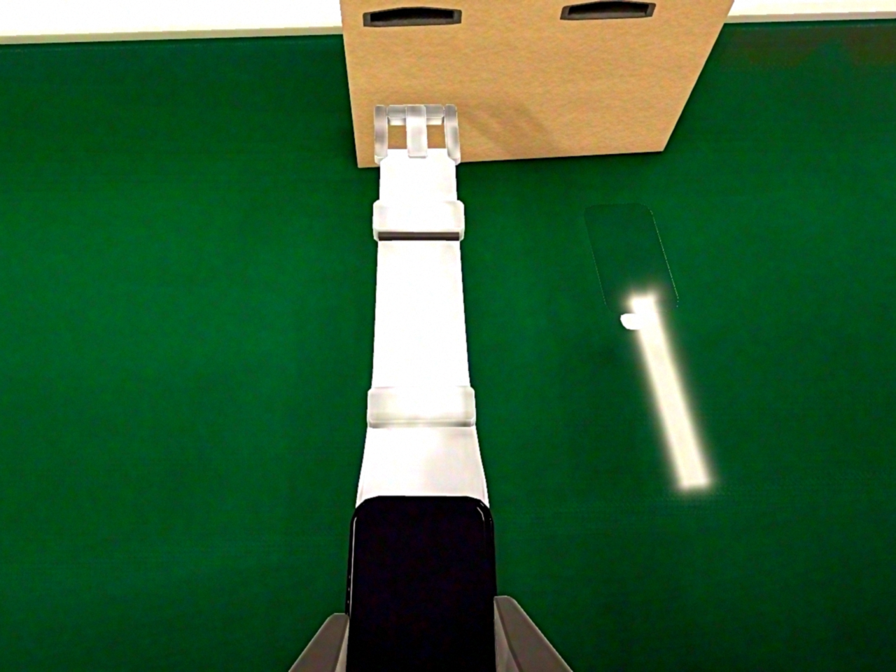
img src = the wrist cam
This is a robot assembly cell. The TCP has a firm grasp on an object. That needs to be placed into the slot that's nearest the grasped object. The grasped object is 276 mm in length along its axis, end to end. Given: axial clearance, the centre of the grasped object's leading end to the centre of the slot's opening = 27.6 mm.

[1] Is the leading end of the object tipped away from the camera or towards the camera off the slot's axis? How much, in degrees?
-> Away, 1°
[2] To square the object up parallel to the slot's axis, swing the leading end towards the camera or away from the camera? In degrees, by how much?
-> Towards, 1°
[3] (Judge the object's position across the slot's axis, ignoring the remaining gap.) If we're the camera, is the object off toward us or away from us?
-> away from us
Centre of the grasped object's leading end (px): [416, 105]
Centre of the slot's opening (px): [412, 16]
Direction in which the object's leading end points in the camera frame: [-0.02, -0.89, 0.46]
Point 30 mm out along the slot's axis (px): [423, 98]
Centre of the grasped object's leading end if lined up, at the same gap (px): [422, 91]
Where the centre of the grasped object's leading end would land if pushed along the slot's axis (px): [406, 31]
